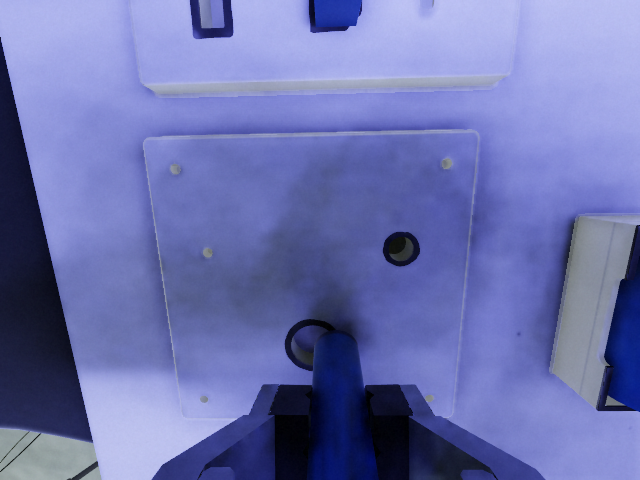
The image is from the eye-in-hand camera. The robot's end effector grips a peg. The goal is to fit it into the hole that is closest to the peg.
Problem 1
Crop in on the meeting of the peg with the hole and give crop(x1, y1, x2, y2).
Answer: crop(210, 240, 450, 480)
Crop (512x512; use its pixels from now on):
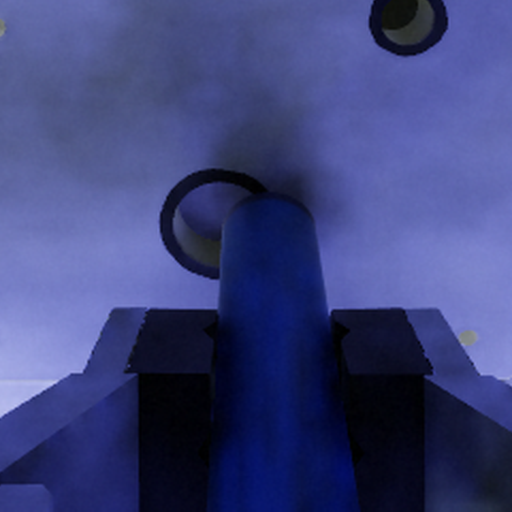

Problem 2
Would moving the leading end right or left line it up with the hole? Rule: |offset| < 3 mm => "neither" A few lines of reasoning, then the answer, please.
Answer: Leading end at [268, 229], hole at [220, 225]
Gap along the axis ≈ 2.8 mm
Pushed straight in, it lands at [268, 220]
Its miss has a component of 47.5 px right
Scale that way ≈ 5.59 px/mm
Offset = 47.5 / 5.59 = 8.5 mm
Answer: left

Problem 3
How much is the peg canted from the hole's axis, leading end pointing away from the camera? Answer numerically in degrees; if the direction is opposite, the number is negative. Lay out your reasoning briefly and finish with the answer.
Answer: Leading end at [268, 229]
30 mm back along its center line: [275, 393]
If it were straight, that would be at [278, 369]
The difference has a component of 26.1 px away from the camera
At about 6.7 px/mm, that's 26.1 / 6.7 = 3.9 mm
Its back end leans asin(3.9 / 30) = 7° that way, so its leading end points towards the camera
Answer: -7

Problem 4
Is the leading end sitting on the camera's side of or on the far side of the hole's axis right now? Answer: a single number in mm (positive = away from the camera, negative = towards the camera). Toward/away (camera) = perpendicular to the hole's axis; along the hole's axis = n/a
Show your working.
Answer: Leading end at [268, 229], hole at [220, 225]
Gap along the axis ≈ 2.8 mm
Pushed straight in, it lands at [268, 220]
Its miss has a component of 6.2 px towards the camera
Scale that way ≈ 5.03 px/mm
Offset = 6.2 / 5.03 = 1.2 mm
Answer: -1.2

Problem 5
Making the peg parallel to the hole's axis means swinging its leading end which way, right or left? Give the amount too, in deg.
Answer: 0°

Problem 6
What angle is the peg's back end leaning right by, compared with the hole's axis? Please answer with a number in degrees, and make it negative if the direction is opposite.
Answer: 0

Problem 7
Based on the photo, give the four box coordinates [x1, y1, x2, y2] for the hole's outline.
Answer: [172, 182, 268, 267]

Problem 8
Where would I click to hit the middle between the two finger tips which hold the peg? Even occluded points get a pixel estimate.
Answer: [274, 353]

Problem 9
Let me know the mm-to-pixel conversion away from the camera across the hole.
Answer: 5.0

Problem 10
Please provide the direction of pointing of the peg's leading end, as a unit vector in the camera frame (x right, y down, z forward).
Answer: [0.02, -0.34, 0.94]
